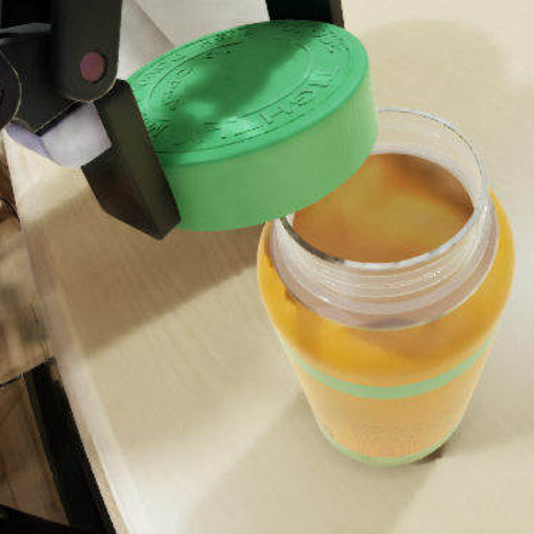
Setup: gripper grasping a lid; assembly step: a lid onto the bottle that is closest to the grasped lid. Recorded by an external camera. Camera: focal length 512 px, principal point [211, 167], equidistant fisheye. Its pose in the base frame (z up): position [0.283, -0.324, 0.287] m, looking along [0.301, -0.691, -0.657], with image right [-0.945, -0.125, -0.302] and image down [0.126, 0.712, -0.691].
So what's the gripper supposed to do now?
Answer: Tilt the lid's tail end 8 degrees toward the camera, pivoting on its lower end. Move the lid 33 mm right and 5 mm toward the camera. Then push it straight on.
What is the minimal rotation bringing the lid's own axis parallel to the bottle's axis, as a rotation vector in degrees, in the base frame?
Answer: [-8, -1, 0]
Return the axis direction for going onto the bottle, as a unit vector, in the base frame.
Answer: [0.00, 0.00, -1.00]
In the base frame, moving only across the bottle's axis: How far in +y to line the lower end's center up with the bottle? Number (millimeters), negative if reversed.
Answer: 1
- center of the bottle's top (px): [380, 176]
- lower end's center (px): [245, 136]
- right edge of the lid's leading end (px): [375, 106]
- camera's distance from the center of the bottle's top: 14.5 cm
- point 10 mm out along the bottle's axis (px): [377, 151]
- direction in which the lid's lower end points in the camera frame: [0.29, 0.78, 0.55]
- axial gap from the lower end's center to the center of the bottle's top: 21 mm
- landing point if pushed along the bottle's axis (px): [263, 189]
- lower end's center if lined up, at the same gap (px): [374, 120]
